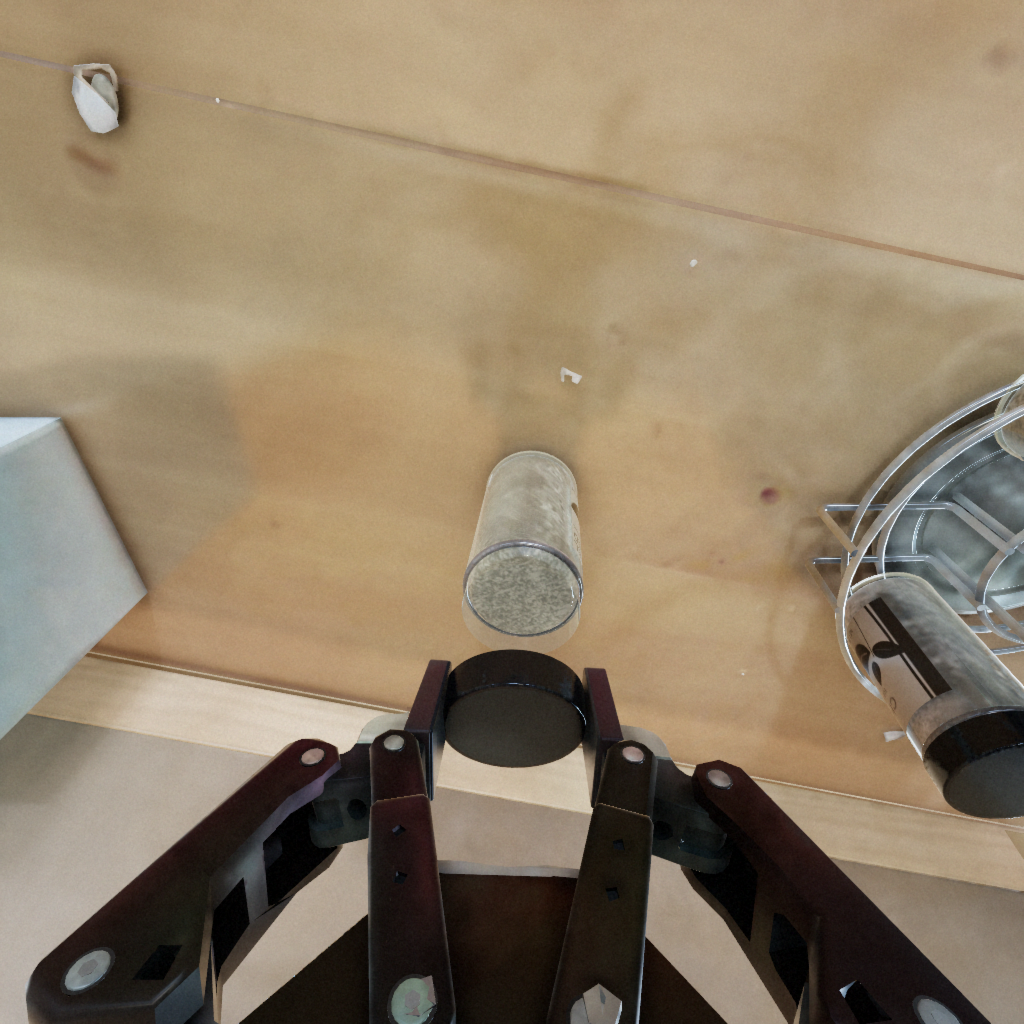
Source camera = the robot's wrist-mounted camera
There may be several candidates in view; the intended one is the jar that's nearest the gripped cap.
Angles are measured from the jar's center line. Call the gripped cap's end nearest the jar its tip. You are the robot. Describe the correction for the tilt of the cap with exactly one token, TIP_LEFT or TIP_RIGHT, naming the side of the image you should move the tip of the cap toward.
TIP_RIGHT
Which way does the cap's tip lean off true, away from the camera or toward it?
Toward
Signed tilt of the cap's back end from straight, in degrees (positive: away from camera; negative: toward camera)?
+5°
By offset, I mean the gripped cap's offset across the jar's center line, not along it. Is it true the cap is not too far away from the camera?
No
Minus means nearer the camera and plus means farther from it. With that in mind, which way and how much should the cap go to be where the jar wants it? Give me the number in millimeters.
-16 mm
